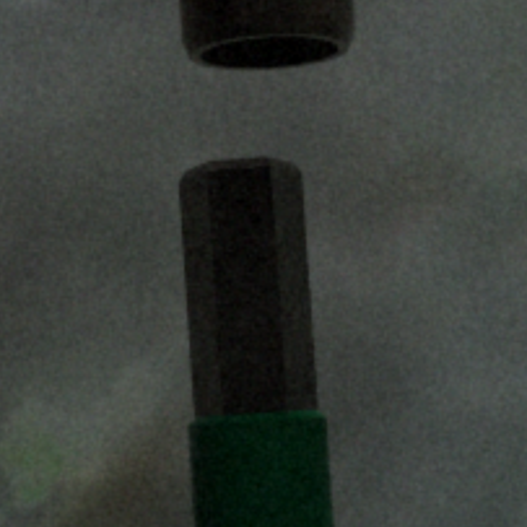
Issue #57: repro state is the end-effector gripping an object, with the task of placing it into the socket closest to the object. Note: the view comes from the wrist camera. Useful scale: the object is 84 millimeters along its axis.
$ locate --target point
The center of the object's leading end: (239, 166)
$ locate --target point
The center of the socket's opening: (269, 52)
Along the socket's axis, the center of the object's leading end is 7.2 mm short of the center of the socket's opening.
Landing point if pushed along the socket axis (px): (234, 70)
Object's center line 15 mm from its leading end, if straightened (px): (250, 367)
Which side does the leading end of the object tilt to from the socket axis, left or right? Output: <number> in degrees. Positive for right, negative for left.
-1
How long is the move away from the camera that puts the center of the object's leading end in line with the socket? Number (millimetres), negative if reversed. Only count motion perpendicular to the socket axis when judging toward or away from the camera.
-5
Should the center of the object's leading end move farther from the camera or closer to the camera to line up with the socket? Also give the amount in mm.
5 mm closer
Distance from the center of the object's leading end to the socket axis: 6 mm
